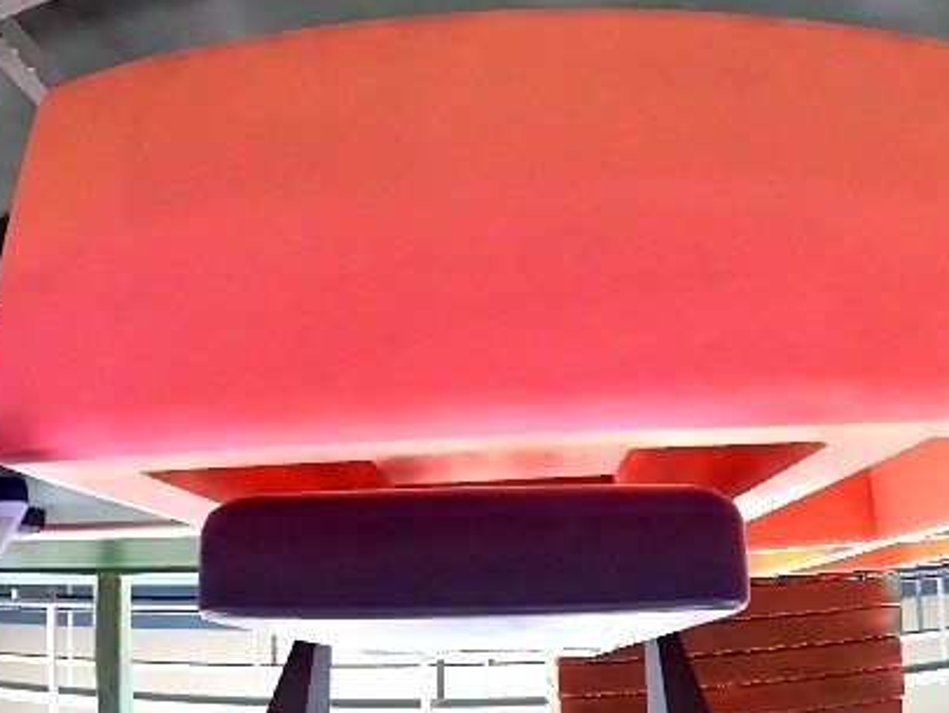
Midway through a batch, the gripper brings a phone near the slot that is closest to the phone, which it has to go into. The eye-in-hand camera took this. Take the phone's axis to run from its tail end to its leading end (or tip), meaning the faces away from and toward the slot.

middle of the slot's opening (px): (500, 536)
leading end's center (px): (486, 571)
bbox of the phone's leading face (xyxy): [209, 471, 730, 606]
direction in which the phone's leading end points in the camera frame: [-0.02, -0.97, 0.25]
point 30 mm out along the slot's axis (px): (507, 706)
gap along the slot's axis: 6.2 mm
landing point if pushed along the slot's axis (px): (485, 537)
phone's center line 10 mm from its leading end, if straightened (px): (488, 628)

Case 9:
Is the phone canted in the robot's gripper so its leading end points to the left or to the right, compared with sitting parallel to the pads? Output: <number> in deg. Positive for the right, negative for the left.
0.0

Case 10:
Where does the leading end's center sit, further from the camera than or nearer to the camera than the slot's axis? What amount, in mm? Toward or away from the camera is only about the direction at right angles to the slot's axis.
Unclear from this view: somewhere between 4.0 mm nearer and 13.0 mm further. A closer look or another angle would help.

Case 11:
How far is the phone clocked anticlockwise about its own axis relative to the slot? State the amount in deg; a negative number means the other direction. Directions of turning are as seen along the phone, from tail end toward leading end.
-0.8

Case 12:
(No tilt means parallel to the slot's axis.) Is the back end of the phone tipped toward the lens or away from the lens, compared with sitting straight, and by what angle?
Toward the lens, 4.5°

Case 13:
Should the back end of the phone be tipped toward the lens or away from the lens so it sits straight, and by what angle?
Away from the lens, 4.5°

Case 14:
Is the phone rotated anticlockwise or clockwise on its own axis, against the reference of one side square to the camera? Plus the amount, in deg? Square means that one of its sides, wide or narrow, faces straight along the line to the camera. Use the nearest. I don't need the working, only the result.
1.6° anticlockwise

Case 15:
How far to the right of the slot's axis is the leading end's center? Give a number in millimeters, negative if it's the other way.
-2.7

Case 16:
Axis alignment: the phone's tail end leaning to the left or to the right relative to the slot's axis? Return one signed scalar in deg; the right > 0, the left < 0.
-1.0
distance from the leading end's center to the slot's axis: 2.8 mm
